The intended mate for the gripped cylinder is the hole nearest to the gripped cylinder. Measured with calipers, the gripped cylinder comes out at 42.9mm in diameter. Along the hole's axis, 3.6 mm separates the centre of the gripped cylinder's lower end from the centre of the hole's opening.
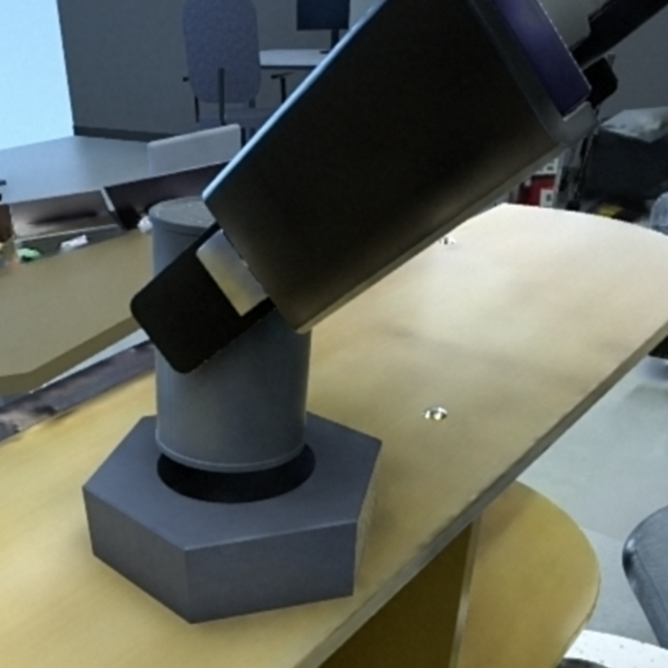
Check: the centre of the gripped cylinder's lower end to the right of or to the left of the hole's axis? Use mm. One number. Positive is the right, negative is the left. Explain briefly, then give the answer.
Leading end at (230, 437), hole at (235, 461)
Gap along the axis ≈ 3.6 mm
Pushed straight in, it lands at (230, 448)
Its miss has a component of 4.3 px to the left
Scale that way ≈ 3.5 px/mm
Offset = 4.3 / 3.5 = 1.2 mm
Final answer: -1.2
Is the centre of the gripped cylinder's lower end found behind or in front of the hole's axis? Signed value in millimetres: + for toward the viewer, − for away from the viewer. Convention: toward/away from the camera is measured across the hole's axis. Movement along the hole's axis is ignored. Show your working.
Leading end at (230, 437), hole at (235, 461)
Gap along the axis ≈ 3.6 mm
Pushed straight in, it lands at (230, 448)
Its miss has a component of 12.7 px away from the viewer
Scale that way ≈ 1.69 px/mm
Offset = 12.7 / 1.69 = 7.5 mm
Final answer: -7.5
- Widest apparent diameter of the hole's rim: 159 px
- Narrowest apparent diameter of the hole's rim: 78 px
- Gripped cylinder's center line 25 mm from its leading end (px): (232, 353)
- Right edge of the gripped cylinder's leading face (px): (305, 438)
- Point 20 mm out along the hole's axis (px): (233, 395)
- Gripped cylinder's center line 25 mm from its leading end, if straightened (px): (226, 355)
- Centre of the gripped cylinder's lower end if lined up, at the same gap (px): (235, 450)
